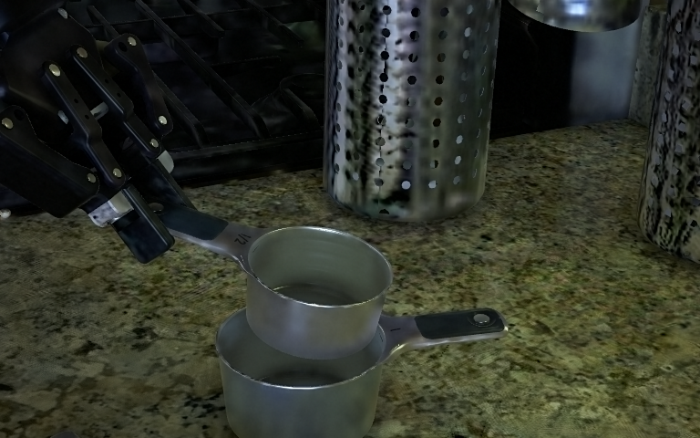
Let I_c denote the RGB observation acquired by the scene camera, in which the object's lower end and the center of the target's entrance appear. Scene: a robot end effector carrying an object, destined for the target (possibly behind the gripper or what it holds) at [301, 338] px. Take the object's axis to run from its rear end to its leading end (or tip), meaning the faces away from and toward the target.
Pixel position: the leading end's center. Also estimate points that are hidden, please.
(310, 321)
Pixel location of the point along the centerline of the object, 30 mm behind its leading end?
(318, 272)
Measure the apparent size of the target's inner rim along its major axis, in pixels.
166 px
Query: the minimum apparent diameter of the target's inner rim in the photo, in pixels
89 px
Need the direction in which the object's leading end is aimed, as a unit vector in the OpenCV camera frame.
[-0.15, 0.86, 0.49]
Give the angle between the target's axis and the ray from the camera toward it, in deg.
58°
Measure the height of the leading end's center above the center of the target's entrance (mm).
7.0 mm
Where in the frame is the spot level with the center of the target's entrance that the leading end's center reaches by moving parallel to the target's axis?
(310, 333)
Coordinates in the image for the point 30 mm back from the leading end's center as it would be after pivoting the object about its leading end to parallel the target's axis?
(311, 269)
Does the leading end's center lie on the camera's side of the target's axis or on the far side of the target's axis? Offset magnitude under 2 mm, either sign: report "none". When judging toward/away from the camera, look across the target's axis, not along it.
far side
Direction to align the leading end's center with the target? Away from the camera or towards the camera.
towards
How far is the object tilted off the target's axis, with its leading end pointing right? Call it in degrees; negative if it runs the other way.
-7
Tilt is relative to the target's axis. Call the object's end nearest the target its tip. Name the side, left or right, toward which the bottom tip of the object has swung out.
left
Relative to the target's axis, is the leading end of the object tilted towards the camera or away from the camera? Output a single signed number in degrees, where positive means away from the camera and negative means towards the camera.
+3
